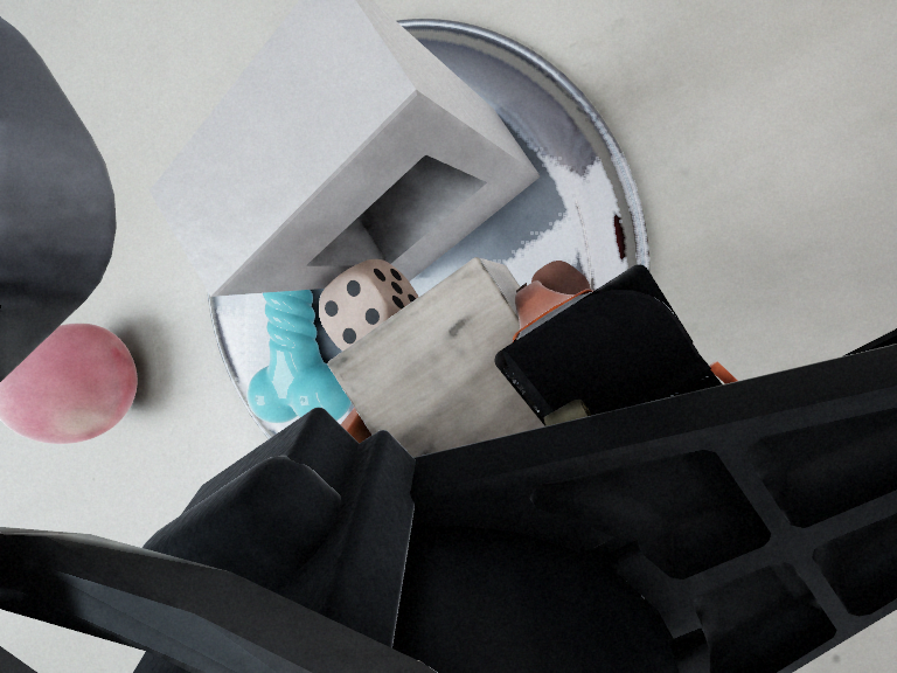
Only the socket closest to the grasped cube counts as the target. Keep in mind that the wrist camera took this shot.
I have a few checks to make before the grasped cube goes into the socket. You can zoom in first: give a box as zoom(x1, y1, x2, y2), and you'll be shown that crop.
zoom(130, 0, 690, 560)
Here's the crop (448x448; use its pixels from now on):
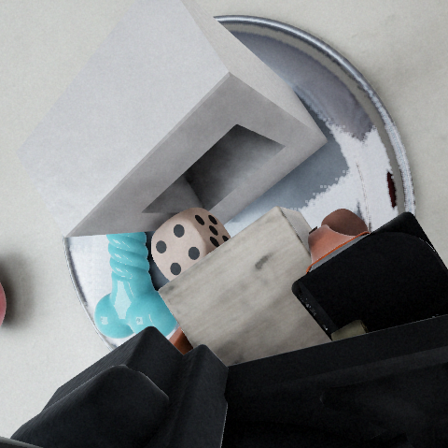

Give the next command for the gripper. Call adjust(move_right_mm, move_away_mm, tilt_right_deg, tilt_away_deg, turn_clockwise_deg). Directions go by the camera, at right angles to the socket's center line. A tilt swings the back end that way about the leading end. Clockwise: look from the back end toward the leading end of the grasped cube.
adjust(8.9, 18.5, 0, -3, -9)

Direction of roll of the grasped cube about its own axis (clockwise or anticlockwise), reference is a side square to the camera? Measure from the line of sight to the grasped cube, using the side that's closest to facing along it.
Anticlockwise
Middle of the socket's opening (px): [218, 176]
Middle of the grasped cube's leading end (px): [236, 246]
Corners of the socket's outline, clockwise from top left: [140, 212], [236, 123], [286, 146], [207, 212]
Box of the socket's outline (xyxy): [140, 123, 286, 212]
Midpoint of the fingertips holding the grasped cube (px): [270, 289]
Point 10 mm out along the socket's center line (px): [231, 196]
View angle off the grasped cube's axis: 83 degrees

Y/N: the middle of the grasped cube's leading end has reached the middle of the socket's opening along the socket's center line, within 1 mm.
No
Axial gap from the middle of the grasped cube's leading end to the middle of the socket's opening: 32 mm
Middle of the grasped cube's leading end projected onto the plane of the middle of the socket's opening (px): [190, 174]
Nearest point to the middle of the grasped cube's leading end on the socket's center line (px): [260, 240]
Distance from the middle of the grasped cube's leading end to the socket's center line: 21 mm
